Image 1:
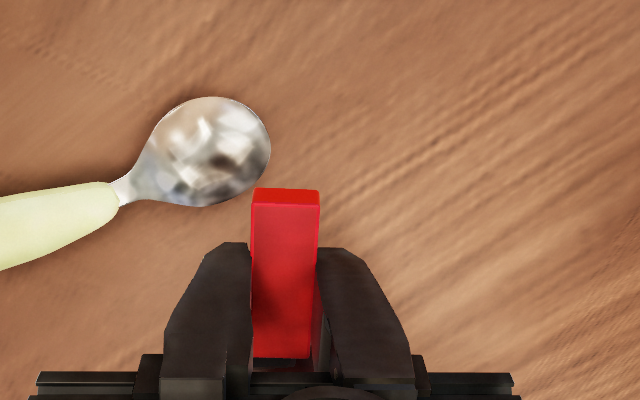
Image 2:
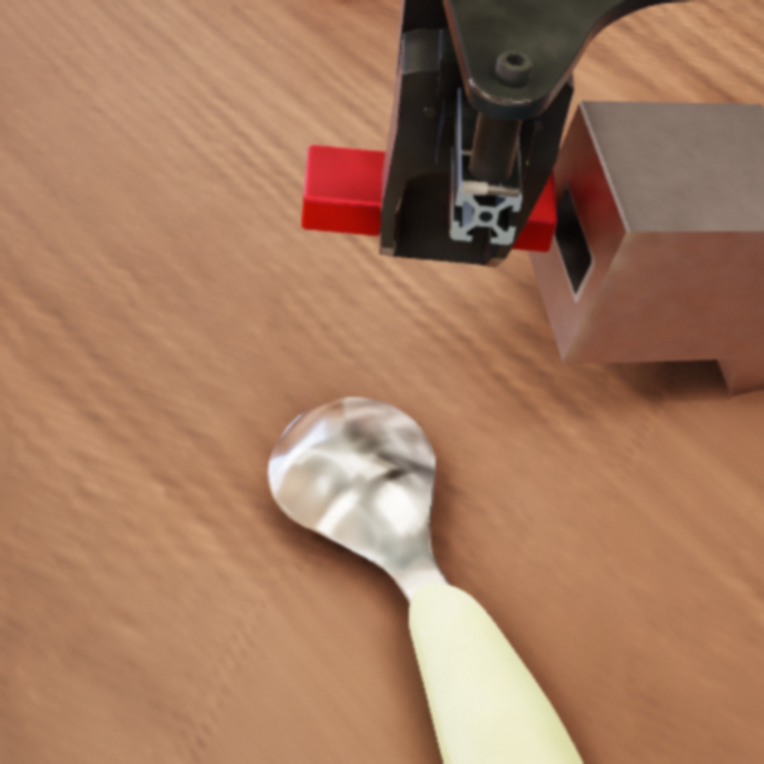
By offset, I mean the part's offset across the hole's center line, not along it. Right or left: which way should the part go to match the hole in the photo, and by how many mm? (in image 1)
Left, 6 mm
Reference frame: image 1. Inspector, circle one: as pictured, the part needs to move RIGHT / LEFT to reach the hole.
Left
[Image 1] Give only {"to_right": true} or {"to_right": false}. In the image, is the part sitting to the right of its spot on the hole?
{"to_right": true}
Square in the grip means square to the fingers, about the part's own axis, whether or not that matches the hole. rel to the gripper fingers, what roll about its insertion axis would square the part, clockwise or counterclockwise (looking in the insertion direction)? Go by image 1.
counterclockwise
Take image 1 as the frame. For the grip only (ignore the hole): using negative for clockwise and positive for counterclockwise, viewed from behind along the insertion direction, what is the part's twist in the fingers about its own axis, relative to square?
-2°
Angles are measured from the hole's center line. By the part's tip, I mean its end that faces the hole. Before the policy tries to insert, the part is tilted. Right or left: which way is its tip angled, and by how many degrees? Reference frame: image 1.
Left, 15 degrees
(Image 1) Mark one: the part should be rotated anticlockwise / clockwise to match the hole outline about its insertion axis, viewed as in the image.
clockwise
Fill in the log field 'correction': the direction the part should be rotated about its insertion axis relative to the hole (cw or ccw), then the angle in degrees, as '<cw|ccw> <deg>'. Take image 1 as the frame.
cw 4
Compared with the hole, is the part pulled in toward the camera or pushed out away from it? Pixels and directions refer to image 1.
Pulled in
